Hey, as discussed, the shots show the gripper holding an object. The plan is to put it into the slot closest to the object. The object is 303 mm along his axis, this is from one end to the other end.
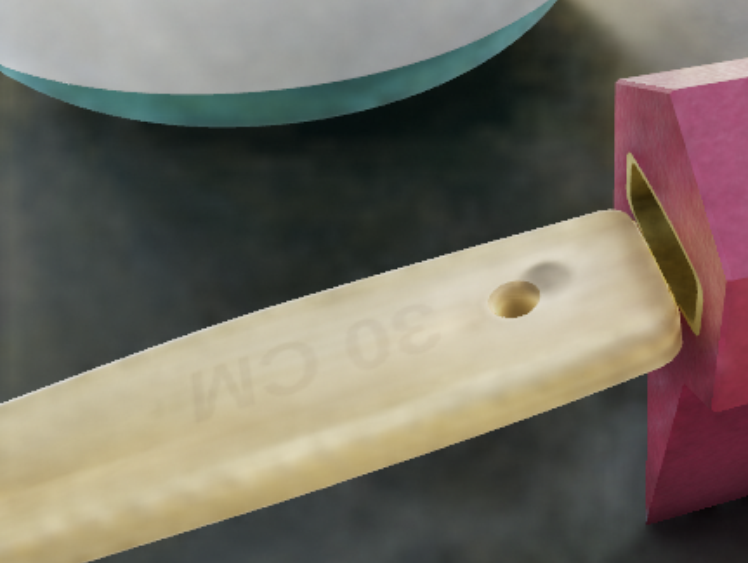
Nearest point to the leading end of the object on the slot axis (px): (648, 243)
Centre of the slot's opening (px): (661, 240)

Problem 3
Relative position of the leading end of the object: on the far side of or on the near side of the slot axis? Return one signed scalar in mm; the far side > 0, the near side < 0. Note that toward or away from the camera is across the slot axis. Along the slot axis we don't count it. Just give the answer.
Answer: -1.3

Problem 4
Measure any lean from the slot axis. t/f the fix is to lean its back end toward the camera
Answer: true
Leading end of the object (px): (658, 276)
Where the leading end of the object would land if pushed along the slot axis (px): (671, 273)
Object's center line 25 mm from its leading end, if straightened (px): (474, 317)

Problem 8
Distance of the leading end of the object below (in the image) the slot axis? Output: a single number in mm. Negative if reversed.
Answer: 4.6

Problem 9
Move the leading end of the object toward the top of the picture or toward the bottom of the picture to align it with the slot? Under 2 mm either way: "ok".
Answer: Up
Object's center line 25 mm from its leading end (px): (478, 333)
